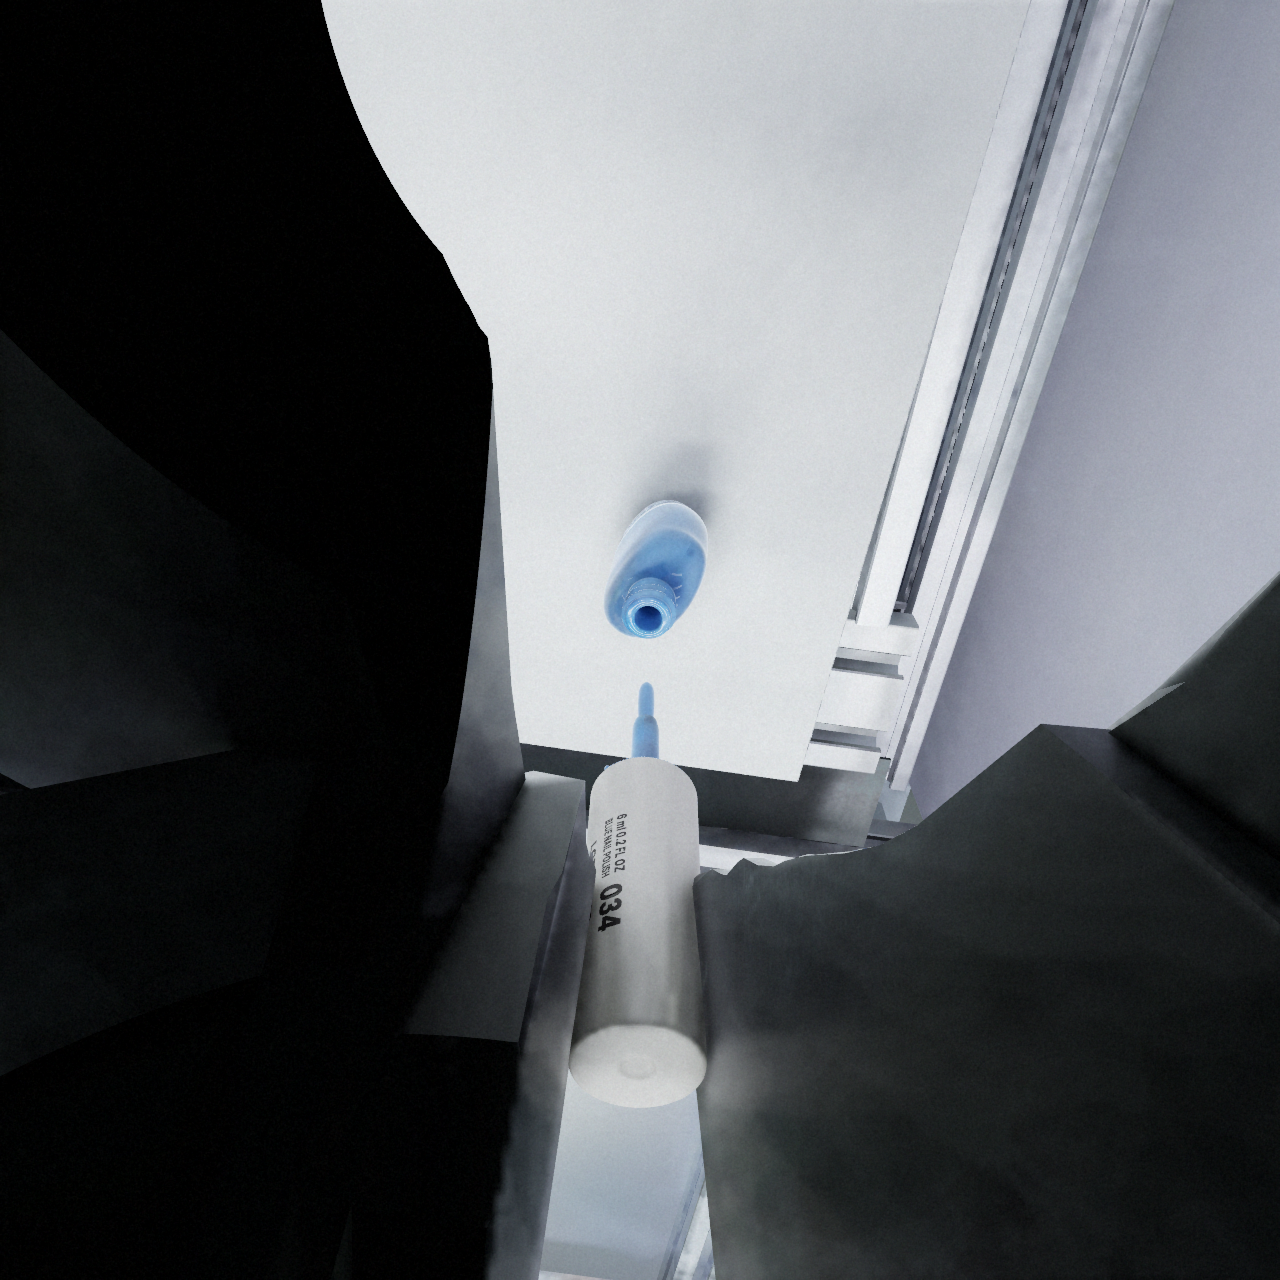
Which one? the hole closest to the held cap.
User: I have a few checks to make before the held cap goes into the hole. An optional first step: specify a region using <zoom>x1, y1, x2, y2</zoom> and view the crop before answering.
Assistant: <zoom>540, 600, 740, 800</zoom>
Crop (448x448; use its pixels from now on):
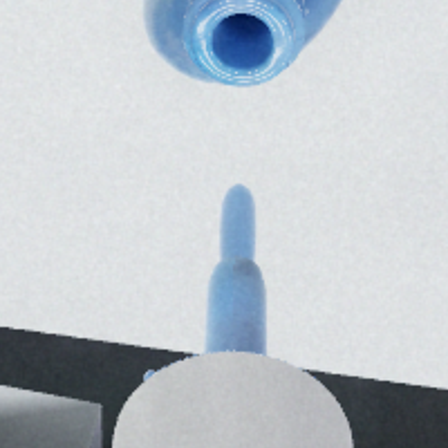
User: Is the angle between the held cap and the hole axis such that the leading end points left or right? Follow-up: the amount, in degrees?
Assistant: 4° left
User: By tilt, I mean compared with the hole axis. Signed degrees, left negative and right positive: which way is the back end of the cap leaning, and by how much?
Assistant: +4°
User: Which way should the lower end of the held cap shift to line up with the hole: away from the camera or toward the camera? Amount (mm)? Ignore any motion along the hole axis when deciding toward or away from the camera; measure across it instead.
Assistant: 0 mm
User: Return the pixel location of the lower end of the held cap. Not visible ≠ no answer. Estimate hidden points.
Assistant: (238, 190)
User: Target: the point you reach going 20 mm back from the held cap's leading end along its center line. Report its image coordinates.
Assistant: (235, 325)
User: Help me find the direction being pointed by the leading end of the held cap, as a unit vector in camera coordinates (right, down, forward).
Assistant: [0.02, -0.47, 0.88]
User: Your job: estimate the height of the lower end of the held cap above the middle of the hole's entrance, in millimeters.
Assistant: 30
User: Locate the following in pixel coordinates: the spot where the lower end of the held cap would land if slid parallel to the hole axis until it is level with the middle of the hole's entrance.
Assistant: (260, 42)
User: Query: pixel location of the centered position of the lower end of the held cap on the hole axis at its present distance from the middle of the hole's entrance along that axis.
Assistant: (217, 189)
